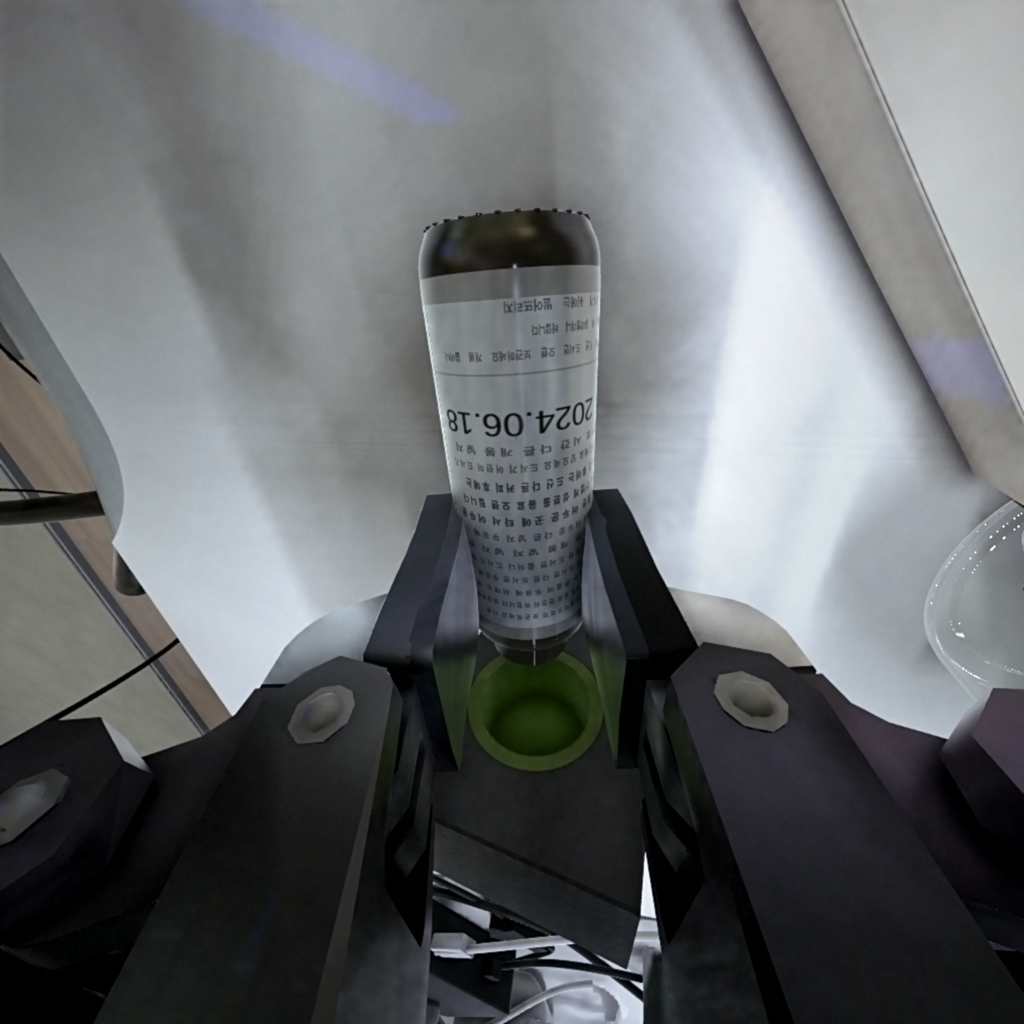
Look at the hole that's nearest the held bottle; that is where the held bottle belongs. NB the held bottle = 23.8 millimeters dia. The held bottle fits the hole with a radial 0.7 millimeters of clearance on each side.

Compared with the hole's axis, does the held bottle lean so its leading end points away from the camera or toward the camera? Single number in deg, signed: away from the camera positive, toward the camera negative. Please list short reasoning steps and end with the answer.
If it were straight, the held bottle would be seen about 43° from end-on
It's seen about 44° from end-on
Its tail end leans 44 - 43 = 1° away from the camera, so its leading end points toward the camera
So: -1
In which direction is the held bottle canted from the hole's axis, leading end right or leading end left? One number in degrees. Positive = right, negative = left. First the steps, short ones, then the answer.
Leading end at x=530, y=634
50 mm back along its center line: x=516, y=398
If it were straight, that would be at x=517, y=398
The difference has a component of 0.4 px left
At about 6.54 px/mm, that's 0.4 / 6.54 = 0.1 mm
Its tail end leans asin(0.1 / 50) = 0° that way
So: 0
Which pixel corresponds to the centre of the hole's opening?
x=534, y=699
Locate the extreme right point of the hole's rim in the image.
x=589, y=696
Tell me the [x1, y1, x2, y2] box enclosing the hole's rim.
[479, 655, 590, 755]
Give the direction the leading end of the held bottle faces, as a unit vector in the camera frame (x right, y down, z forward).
[0.07, 0.88, 0.48]
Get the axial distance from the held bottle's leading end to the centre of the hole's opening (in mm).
17.1 mm
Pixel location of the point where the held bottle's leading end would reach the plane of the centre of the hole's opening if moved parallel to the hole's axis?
x=533, y=686
